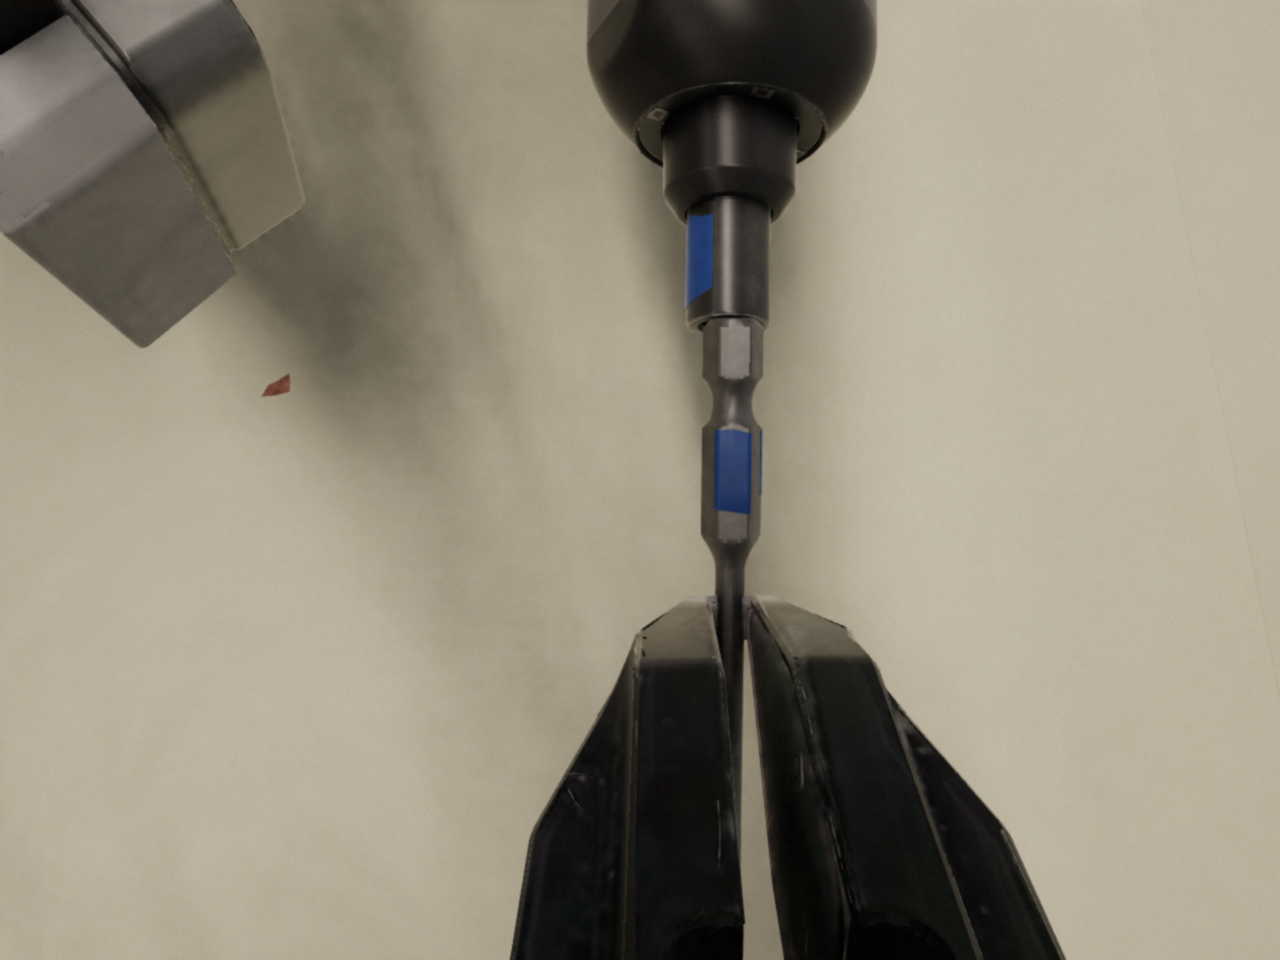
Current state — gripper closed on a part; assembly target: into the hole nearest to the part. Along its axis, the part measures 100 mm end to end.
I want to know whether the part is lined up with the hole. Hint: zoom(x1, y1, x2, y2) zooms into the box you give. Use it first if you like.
zoom(530, 260, 890, 620)
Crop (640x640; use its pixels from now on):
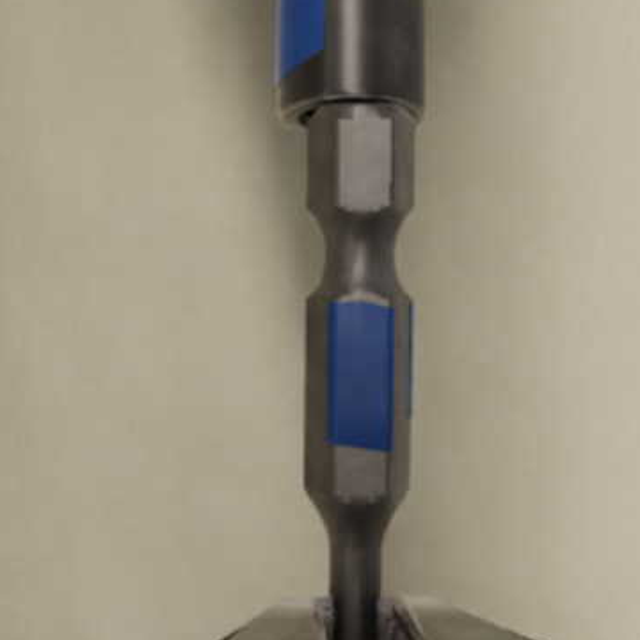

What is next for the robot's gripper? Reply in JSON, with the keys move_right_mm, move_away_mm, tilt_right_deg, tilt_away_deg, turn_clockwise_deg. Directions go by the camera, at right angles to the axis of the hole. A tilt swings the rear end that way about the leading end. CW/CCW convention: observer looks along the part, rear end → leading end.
{"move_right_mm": -0.6, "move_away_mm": 4.8, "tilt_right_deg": 0, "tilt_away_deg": -11, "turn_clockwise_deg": 0}
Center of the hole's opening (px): [351, 119]
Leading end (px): [361, 106]
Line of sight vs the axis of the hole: 74°
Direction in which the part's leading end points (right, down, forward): [0.00, -1.00, -0.08]

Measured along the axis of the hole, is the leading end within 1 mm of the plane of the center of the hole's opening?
Yes
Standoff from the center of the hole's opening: 0.5 mm
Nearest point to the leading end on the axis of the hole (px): [351, 126]
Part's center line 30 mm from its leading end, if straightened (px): [356, 563]
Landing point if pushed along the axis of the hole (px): [361, 99]
